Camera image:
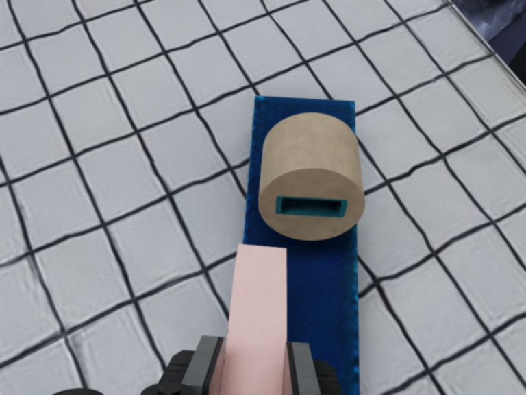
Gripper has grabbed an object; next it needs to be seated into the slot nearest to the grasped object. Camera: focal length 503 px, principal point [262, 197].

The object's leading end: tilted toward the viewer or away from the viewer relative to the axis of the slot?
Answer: away
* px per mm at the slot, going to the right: 2.5
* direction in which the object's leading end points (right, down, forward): [0.05, -0.66, 0.75]
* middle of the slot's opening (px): [311, 207]
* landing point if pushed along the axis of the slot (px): [264, 214]
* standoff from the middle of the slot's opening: 18.1 mm
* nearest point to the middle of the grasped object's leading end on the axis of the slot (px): [311, 241]
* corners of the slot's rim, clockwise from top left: [282, 197], [342, 201], [339, 216], [281, 212]

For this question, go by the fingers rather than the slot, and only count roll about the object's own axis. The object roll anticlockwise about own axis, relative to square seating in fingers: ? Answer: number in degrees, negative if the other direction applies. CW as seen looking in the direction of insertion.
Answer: 0

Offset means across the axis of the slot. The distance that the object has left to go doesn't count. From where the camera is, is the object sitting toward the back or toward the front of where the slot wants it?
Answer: back

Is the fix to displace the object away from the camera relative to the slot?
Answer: No
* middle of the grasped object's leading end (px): [262, 248]
